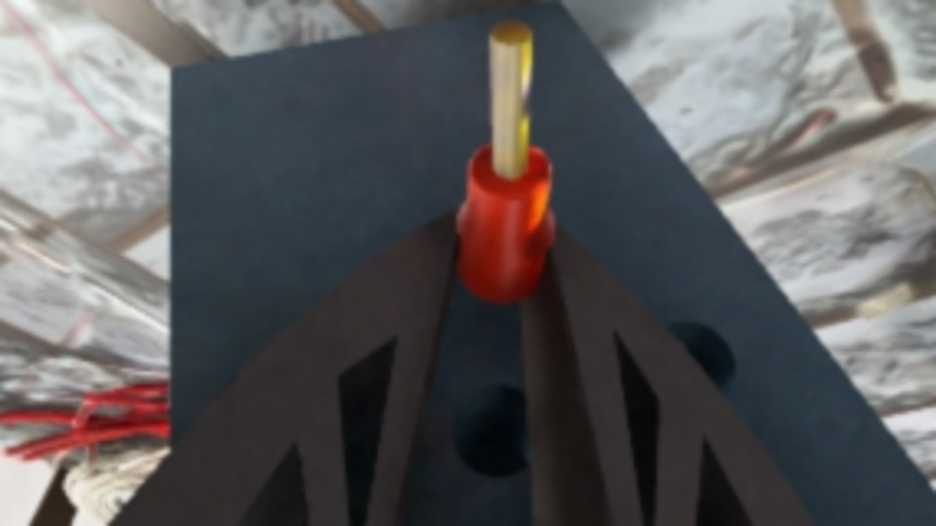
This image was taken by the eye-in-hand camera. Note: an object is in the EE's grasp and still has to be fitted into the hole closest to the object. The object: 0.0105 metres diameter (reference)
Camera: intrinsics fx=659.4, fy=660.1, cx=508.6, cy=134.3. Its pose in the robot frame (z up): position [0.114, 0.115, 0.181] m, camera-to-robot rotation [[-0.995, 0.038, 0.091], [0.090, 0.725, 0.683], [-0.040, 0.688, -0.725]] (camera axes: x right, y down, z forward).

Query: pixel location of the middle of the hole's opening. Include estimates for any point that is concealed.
[497, 428]
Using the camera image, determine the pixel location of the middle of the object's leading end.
[502, 265]
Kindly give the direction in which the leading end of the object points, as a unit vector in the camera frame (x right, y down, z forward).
[-0.05, 0.72, 0.69]
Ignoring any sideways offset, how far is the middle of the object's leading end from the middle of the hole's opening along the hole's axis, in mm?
21.5 mm
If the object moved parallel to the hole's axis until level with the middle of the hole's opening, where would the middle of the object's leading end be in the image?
[499, 356]
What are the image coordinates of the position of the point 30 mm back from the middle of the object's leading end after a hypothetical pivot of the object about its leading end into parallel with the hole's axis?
[511, 57]
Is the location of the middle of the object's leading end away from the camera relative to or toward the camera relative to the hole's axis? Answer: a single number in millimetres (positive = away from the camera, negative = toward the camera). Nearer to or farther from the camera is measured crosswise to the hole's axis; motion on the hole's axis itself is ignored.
9.9
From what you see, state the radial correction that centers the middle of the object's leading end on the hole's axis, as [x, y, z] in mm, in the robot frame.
[-0.3, 0.0, 9.9]
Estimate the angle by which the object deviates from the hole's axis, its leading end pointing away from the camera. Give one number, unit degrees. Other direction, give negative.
0
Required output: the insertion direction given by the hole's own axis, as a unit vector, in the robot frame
[0.12, 0.99, 0.00]
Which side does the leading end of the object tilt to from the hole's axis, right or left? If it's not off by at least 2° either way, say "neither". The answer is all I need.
neither
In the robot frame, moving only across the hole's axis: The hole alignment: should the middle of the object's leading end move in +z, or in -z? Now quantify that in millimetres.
+z, 9.9 mm
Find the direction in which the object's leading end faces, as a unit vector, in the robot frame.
[0.14, 0.99, 0.00]
